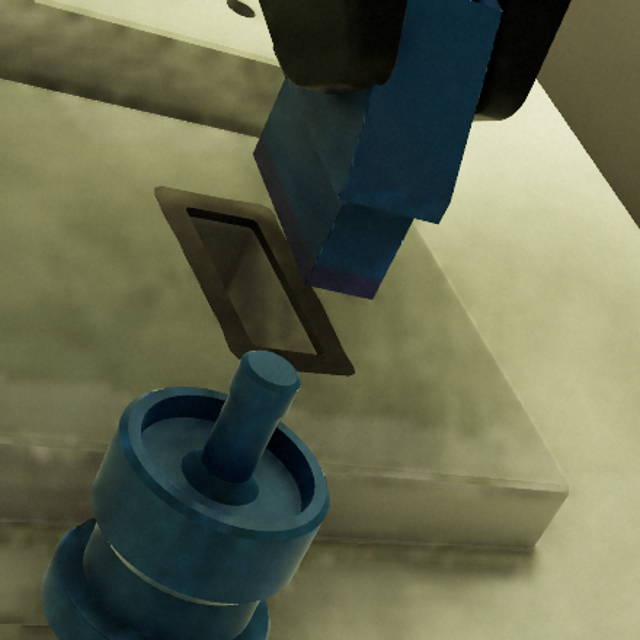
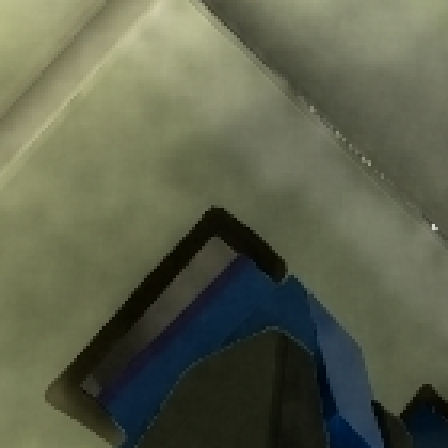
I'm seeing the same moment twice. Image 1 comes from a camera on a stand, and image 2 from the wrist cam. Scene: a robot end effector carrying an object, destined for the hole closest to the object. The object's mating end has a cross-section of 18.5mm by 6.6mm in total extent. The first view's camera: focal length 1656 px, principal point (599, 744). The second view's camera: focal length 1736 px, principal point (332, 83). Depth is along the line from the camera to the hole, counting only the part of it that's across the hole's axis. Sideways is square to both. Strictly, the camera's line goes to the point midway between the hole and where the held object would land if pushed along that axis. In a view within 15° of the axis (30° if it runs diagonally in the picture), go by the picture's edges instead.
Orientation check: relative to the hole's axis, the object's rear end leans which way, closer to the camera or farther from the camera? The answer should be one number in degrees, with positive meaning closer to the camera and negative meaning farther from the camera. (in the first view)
1
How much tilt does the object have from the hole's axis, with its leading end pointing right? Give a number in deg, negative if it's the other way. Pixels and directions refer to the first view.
0
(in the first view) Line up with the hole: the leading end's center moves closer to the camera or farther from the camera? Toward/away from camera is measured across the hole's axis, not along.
closer
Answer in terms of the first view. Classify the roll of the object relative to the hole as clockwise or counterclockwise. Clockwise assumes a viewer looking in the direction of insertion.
clockwise
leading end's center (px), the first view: (311, 225)
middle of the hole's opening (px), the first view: (254, 280)
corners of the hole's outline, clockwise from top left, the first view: (183, 205), (256, 219), (327, 356), (252, 345)
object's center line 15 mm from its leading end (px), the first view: (380, 79)
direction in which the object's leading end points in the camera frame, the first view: [-0.49, 0.62, 0.62]
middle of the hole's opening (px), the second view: (171, 330)
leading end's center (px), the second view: (189, 344)
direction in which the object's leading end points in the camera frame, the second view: [-0.48, -0.32, 0.82]
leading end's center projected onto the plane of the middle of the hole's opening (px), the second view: (159, 310)
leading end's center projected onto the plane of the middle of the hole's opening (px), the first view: (281, 289)
